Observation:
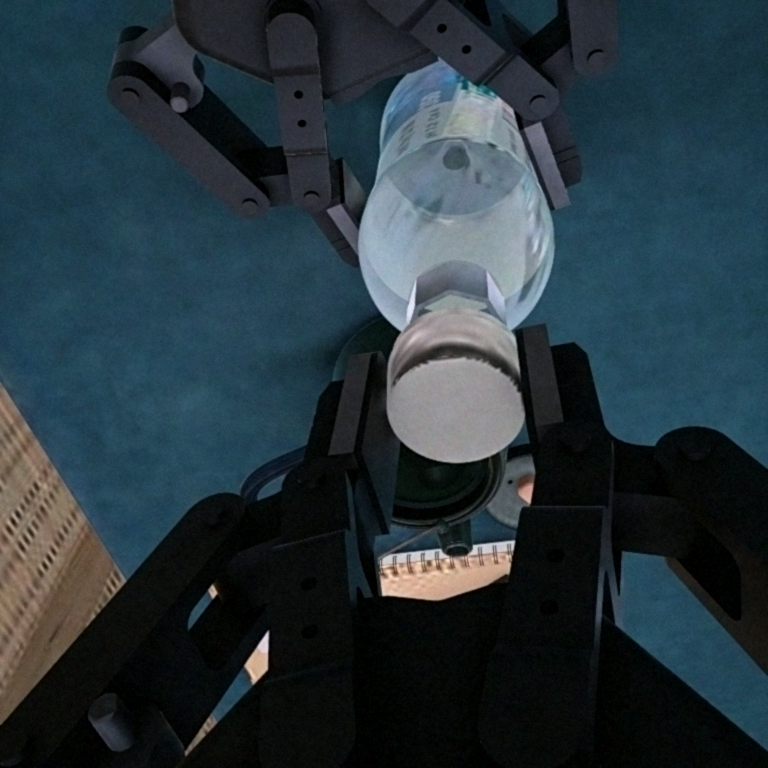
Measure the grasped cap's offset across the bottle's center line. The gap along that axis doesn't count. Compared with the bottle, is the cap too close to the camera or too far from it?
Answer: Too close

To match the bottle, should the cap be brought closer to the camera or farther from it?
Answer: Farther
